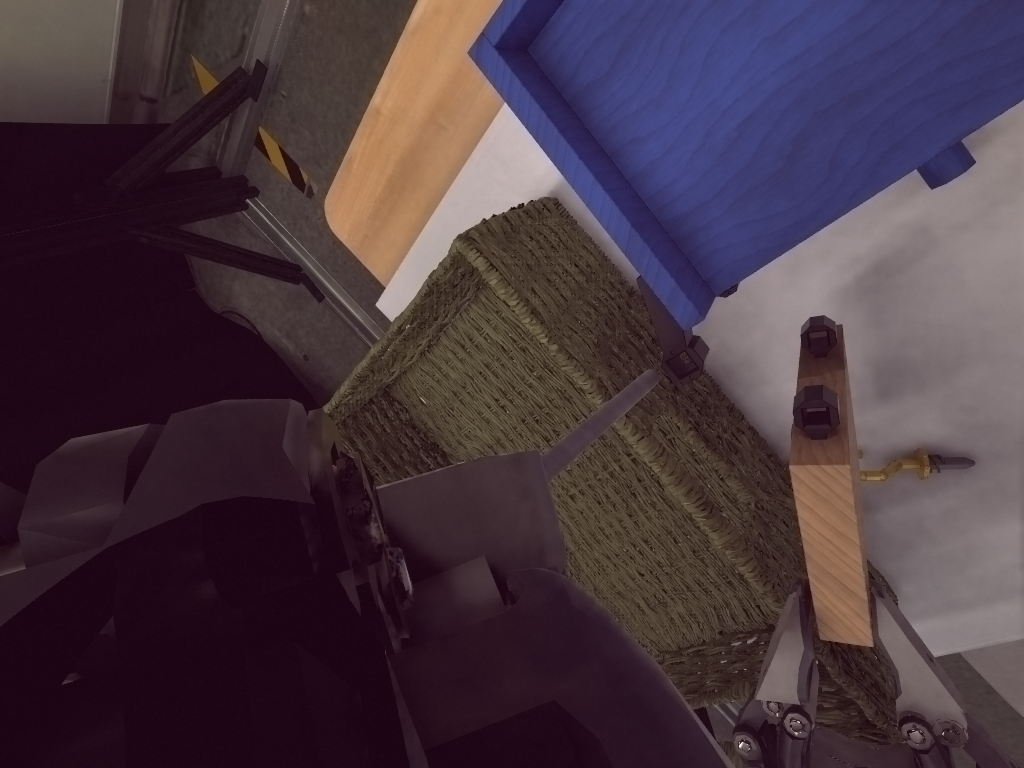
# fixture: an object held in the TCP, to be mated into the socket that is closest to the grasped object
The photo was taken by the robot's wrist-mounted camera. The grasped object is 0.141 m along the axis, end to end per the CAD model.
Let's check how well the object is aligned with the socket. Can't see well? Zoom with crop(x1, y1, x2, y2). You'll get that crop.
crop(600, 330, 720, 450)
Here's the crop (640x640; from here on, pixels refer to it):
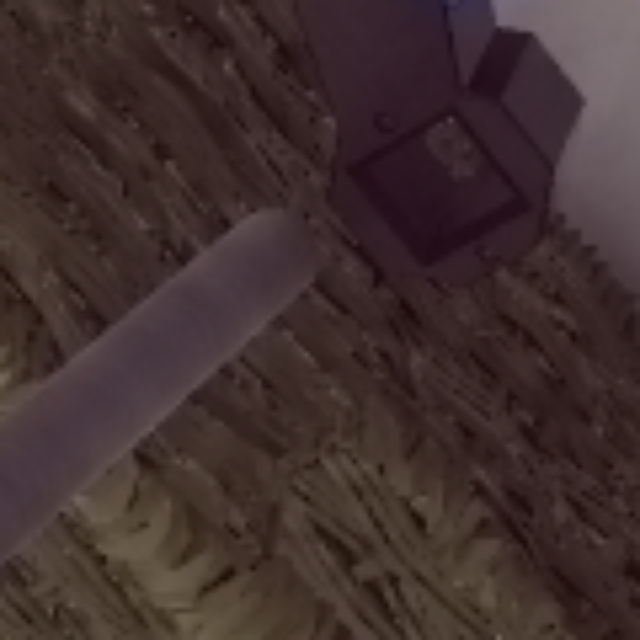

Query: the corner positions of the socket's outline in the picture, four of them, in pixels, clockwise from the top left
(356, 169), (453, 114), (522, 206), (425, 259)

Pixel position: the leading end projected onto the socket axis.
(428, 208)

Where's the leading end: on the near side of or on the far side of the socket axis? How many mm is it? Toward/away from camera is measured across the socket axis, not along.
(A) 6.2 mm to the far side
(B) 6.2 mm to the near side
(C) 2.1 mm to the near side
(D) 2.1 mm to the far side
A

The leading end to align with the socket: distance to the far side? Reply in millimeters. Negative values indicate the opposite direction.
-6.2

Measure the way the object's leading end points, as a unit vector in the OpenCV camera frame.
[0.55, -0.31, 0.78]

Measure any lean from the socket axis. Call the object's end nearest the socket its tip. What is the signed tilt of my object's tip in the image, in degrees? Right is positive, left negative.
8.2°

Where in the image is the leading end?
(295, 235)

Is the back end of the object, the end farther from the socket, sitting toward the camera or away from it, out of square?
Toward the camera

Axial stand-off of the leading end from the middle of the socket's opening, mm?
3.2 mm

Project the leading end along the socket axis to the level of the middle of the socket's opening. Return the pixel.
(306, 215)

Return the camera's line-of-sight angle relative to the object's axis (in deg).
26.0°

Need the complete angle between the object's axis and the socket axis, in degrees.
9.5°

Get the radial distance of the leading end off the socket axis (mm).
9.1 mm
